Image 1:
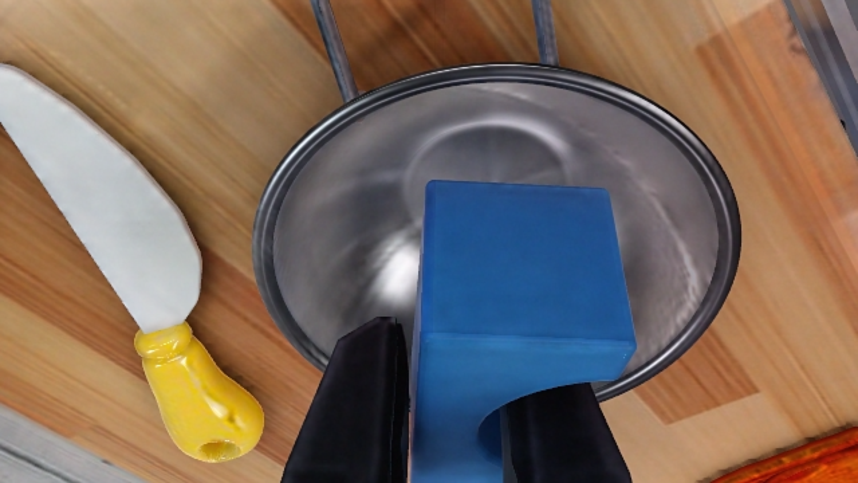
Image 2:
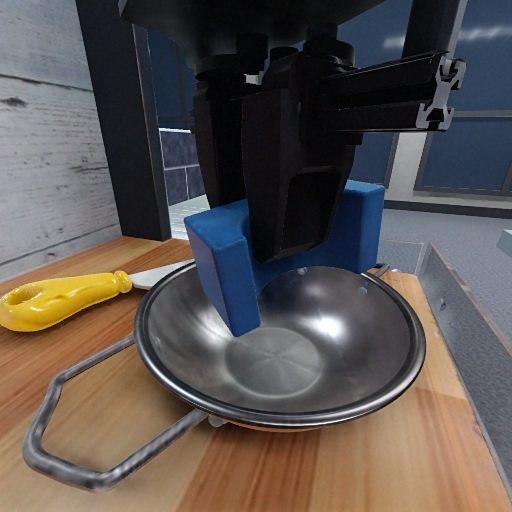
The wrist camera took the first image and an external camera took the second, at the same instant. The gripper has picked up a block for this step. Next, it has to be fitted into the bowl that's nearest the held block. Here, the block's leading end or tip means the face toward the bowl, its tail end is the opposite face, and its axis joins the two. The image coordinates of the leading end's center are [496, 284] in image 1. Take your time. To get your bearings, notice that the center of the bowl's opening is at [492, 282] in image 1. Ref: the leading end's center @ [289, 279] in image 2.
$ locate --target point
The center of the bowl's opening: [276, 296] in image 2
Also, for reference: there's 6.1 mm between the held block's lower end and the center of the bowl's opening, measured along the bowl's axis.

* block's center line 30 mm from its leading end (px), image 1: [502, 433]
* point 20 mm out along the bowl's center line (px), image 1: [496, 360]
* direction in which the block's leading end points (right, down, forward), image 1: [0.02, -0.79, 0.61]
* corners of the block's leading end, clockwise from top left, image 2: [202, 290], [323, 240], [379, 267], [235, 340]
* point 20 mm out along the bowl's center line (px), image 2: [279, 247]
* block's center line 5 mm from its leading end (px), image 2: [288, 267]
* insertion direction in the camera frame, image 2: [-0.01, 0.92, 0.40]
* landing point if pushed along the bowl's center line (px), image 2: [288, 293]
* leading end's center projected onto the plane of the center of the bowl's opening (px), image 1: [495, 262]
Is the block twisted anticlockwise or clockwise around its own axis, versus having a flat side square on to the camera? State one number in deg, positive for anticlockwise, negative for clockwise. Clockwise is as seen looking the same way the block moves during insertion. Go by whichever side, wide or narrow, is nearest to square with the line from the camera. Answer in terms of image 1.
-9
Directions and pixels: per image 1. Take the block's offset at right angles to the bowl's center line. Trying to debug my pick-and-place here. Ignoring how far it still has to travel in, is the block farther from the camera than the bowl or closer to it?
Closer
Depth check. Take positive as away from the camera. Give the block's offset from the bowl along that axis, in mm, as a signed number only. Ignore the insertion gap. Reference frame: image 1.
-5.6
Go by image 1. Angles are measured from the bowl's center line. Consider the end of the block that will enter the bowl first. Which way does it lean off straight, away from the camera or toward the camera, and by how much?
Toward the camera, 10°
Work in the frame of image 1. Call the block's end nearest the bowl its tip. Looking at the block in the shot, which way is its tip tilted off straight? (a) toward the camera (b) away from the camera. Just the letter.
a
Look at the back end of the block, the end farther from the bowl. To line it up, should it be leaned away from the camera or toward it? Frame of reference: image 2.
Away
